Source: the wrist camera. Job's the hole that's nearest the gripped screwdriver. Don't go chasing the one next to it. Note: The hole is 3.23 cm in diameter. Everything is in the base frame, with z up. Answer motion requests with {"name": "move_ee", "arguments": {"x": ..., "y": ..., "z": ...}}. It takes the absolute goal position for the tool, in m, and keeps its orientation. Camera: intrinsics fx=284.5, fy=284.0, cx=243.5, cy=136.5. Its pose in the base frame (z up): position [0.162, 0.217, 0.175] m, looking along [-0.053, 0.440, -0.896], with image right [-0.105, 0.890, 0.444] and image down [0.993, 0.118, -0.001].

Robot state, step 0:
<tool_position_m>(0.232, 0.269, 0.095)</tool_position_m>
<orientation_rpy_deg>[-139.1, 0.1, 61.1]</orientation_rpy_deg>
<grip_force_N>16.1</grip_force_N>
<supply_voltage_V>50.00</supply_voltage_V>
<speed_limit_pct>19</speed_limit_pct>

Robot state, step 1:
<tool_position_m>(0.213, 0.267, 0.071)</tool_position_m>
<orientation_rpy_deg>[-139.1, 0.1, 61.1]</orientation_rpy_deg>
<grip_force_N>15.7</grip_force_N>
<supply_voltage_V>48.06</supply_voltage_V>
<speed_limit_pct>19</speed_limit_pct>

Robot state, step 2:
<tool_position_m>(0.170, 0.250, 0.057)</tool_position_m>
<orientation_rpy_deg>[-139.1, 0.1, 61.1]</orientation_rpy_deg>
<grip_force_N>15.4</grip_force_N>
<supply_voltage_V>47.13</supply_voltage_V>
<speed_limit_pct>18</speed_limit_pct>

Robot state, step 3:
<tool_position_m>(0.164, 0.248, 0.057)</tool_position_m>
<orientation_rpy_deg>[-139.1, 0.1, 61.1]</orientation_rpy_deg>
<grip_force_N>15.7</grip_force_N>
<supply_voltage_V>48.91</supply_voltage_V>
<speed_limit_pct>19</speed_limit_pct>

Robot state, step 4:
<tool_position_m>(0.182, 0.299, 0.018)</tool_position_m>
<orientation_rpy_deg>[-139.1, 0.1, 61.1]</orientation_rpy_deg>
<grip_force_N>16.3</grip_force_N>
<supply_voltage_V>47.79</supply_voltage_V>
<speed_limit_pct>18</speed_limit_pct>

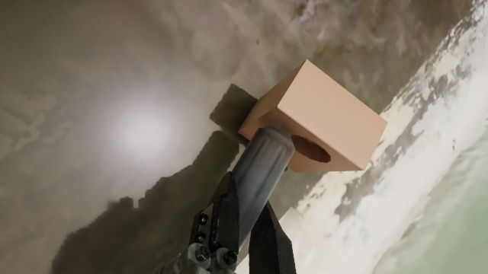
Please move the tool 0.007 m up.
{"name": "move_ee", "arguments": {"x": 0.182, "y": 0.299, "z": 0.025}}
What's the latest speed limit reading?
18%
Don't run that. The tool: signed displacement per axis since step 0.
(-0.050, 0.030, -0.077)
